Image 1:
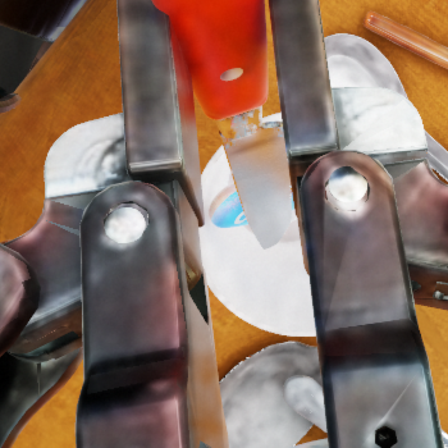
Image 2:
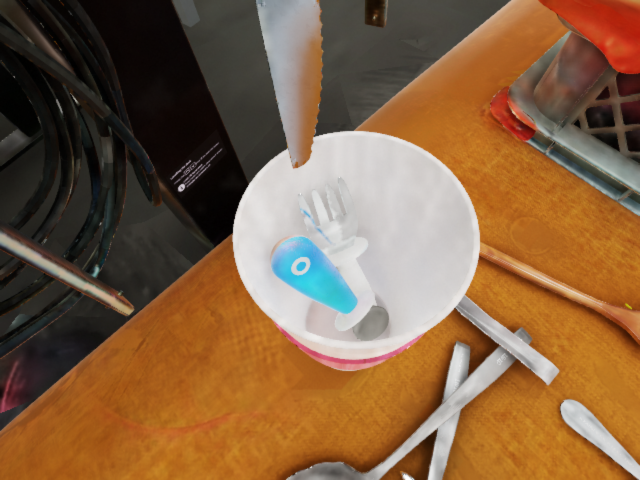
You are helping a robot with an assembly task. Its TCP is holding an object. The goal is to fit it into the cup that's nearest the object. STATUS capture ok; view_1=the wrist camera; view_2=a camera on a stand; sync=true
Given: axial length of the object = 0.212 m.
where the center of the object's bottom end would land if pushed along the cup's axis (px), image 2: (311, 226)
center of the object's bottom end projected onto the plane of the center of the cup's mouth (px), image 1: (266, 231)
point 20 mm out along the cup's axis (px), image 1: (309, 232)

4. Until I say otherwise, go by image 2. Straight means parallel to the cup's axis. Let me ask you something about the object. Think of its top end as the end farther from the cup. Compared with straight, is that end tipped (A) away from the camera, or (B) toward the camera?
A

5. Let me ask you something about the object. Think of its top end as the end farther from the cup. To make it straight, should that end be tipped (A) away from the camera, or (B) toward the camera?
B
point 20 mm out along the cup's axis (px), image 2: (354, 192)
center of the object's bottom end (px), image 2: (300, 167)
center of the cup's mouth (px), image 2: (353, 223)
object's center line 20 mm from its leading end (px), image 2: (289, 93)
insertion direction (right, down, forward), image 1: [-0.09, -0.10, 0.99]
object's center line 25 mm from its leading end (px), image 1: (264, 229)
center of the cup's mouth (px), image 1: (305, 224)
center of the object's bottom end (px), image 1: (269, 247)

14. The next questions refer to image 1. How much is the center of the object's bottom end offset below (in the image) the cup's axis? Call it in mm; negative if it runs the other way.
+3

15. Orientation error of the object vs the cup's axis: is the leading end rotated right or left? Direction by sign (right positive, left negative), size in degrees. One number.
+4

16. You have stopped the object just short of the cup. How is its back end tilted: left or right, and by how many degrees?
Left, 4°
